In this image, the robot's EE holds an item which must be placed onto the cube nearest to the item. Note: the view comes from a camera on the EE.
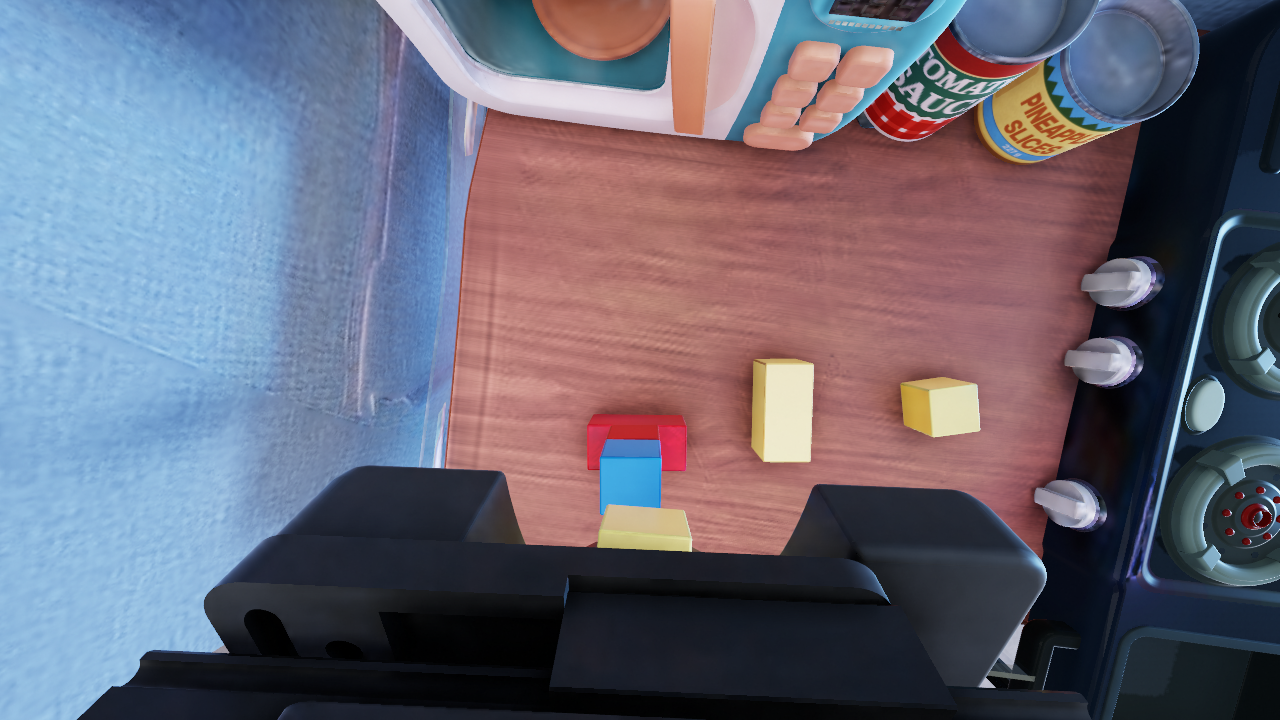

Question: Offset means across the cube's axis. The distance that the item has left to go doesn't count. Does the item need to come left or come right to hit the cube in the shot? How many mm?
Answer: Left, 6 mm
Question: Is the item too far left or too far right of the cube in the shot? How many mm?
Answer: Right, 6 mm
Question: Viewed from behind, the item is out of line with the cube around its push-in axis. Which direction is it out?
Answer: Clockwise
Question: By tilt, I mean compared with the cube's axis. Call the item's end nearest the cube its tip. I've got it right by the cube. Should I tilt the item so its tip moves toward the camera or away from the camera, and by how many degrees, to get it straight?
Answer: Tip toward the camera, 9°
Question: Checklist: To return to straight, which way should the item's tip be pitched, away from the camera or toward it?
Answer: The tip should be pitched 9° toward the camera.
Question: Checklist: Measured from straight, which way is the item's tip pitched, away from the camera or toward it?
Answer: The tip is pitched 9° away from the camera.
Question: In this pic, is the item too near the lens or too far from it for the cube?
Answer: Too far
